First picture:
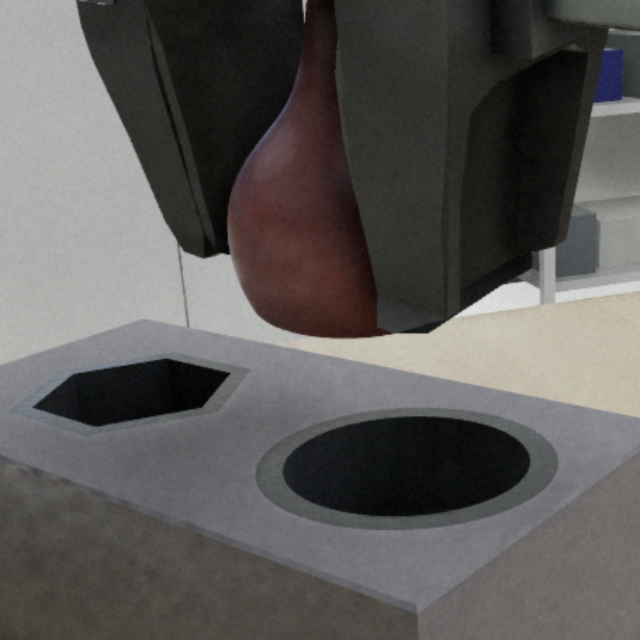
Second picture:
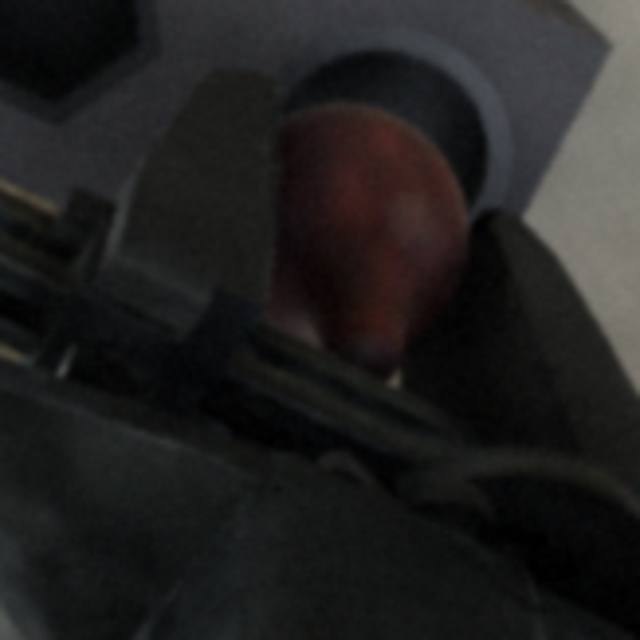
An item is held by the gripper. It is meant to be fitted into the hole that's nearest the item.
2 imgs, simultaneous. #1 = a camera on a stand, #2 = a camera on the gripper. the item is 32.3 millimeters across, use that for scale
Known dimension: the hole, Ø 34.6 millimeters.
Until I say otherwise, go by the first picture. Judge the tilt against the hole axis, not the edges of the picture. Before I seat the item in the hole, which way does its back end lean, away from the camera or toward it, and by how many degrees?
Toward the camera, by 8.6 degrees.
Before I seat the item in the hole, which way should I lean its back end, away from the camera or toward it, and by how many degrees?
Away from the camera, by 8.6 degrees.
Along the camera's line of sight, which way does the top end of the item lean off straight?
Toward the camera
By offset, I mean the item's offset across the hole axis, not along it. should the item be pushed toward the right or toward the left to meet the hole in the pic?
toward the right
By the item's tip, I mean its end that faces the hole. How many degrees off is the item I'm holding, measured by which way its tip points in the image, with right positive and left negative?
-1.5°
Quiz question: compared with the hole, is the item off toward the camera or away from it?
Away from it
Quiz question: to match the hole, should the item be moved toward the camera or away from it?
Toward it
